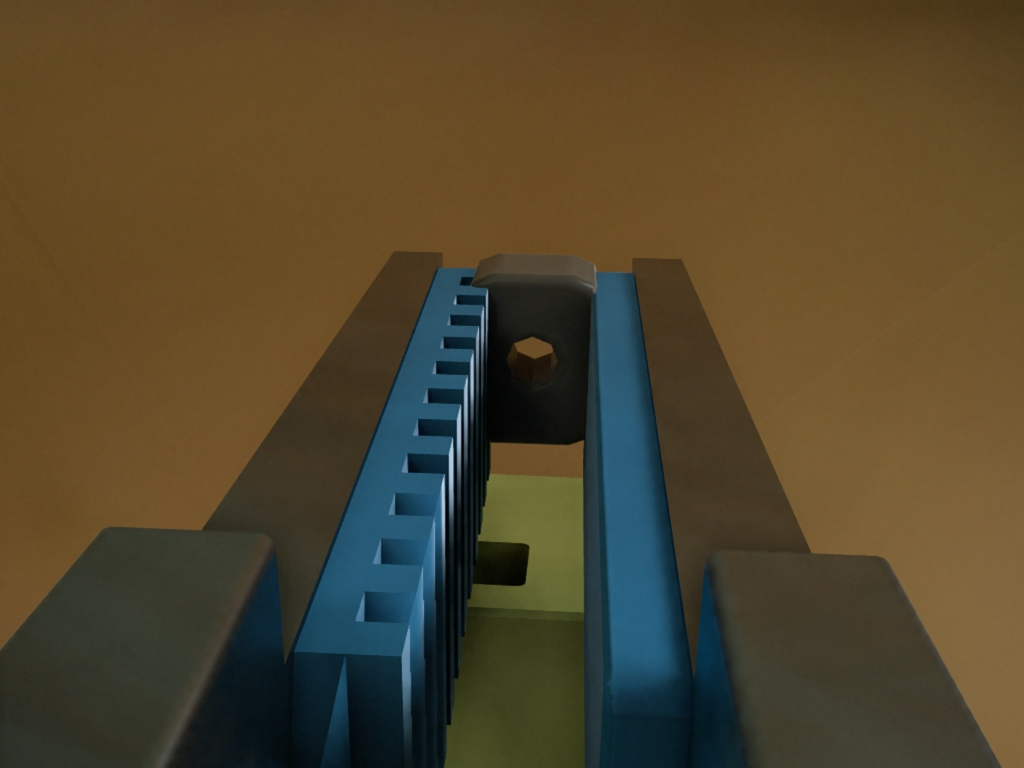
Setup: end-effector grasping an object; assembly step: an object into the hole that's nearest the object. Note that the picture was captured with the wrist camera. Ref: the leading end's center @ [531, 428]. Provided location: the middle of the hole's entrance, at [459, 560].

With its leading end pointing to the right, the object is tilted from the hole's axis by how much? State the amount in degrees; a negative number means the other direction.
1

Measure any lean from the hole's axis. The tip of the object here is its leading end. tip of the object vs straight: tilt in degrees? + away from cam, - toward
+5°

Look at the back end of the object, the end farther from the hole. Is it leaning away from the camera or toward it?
Toward it

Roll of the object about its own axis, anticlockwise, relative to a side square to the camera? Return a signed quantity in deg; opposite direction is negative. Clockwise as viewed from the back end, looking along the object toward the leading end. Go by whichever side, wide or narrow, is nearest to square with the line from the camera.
-2

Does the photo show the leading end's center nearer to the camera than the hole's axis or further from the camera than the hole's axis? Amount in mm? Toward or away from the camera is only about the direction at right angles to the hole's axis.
0 mm

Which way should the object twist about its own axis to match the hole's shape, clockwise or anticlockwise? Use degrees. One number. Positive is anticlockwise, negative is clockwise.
0
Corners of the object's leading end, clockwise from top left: [474, 408], [592, 412], [593, 449], [466, 444]
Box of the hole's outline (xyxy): [382, 537, 530, 586]
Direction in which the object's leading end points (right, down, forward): [-0.02, 0.94, 0.35]
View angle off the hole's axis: 66°
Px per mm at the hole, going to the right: 13.1
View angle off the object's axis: 68°
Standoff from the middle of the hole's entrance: 11 mm
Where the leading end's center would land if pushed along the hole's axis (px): [527, 561]
